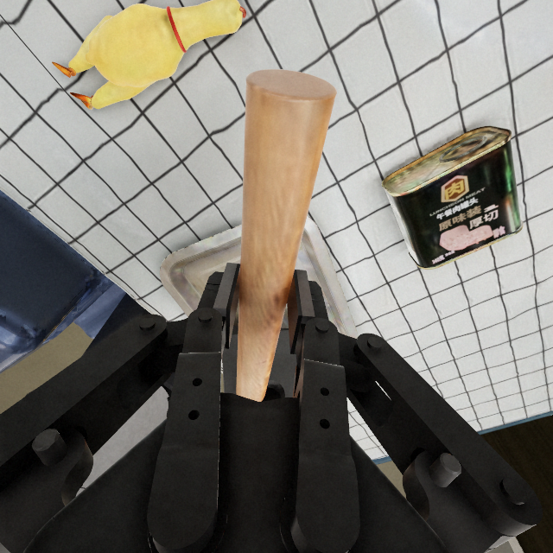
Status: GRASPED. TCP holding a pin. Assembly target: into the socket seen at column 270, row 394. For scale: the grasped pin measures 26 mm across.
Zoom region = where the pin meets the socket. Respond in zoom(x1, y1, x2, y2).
zoom(170, 340, 300, 470)
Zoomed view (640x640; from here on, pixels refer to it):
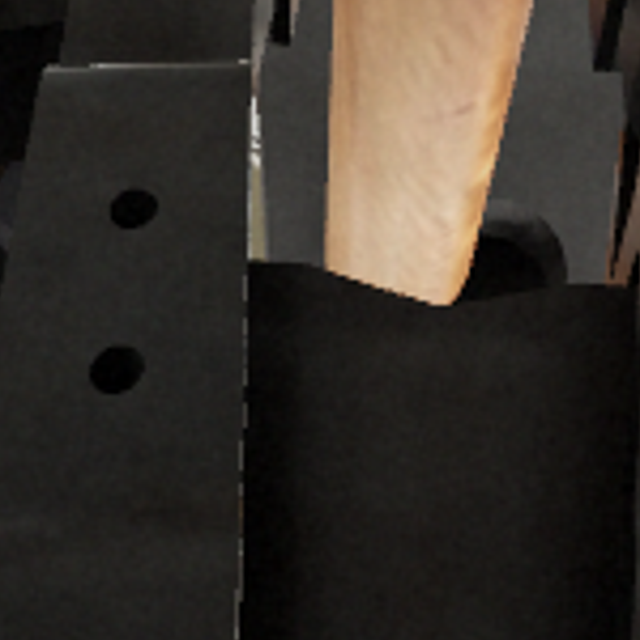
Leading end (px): (398, 251)
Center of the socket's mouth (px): (496, 269)
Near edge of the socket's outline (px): (478, 342)
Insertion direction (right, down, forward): [-0.14, 0.66, 0.74]
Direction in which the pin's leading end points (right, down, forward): [-0.11, 0.66, 0.75]
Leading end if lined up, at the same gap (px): (505, 242)
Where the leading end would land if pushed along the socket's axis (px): (393, 278)
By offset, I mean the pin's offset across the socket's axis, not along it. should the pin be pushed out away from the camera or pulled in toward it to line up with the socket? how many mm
pushed out away from the camera, 7 mm
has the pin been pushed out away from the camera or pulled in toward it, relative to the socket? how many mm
pulled in toward the camera, 7 mm
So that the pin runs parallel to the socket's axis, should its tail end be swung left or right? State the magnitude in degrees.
1 degree right
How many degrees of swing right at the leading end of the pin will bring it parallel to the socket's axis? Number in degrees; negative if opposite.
-1
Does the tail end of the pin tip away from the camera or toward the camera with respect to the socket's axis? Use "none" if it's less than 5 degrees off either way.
none
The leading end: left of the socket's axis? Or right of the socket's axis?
Left
